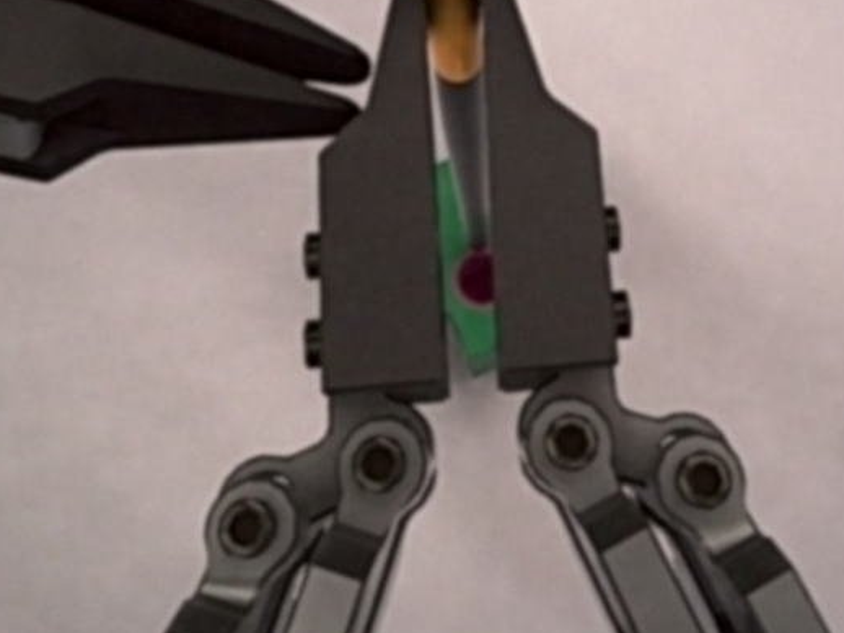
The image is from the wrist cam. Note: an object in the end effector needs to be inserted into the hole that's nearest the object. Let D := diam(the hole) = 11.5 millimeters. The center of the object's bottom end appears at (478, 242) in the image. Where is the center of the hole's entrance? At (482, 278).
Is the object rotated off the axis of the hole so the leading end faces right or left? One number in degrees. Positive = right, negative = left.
1
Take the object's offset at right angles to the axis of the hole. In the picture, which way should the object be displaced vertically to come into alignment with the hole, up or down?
Down
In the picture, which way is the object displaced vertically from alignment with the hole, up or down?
Up
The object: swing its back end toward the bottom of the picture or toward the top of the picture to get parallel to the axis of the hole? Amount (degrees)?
0°
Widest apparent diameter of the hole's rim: 49 px
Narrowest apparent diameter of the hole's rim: 48 px
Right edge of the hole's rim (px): (506, 278)
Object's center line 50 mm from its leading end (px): (471, 178)
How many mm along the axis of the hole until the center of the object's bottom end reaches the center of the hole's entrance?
Hard to tell when looking along the axis: roughly 0 to 15 mm. A side view would help.
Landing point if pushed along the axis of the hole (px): (478, 244)
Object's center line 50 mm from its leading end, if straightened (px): (473, 177)
